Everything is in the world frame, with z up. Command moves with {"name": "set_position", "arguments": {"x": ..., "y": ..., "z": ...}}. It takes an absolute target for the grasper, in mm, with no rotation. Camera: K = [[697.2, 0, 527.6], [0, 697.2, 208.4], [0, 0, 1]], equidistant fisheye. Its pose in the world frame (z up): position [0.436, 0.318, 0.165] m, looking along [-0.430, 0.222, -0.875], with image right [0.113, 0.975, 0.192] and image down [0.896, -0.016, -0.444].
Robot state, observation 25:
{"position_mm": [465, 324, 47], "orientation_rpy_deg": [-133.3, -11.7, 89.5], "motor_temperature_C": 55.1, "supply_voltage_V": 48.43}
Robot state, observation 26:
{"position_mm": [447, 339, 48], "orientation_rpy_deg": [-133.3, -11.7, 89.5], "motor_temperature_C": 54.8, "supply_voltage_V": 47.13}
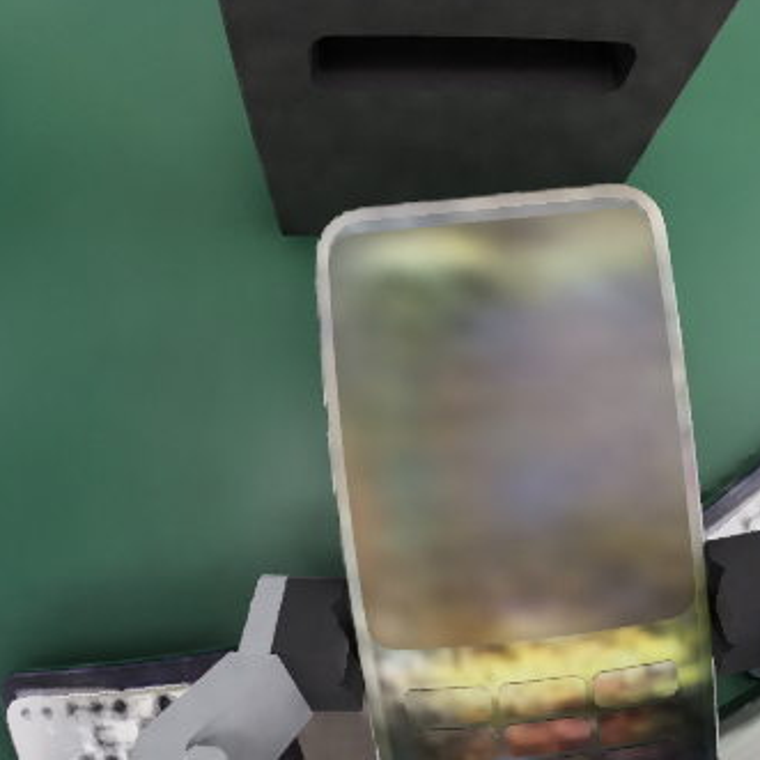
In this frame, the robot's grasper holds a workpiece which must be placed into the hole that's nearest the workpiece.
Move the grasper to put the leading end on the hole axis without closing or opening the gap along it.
{"name": "set_position", "arguments": {"x": 447, "y": 339, "z": 51}}
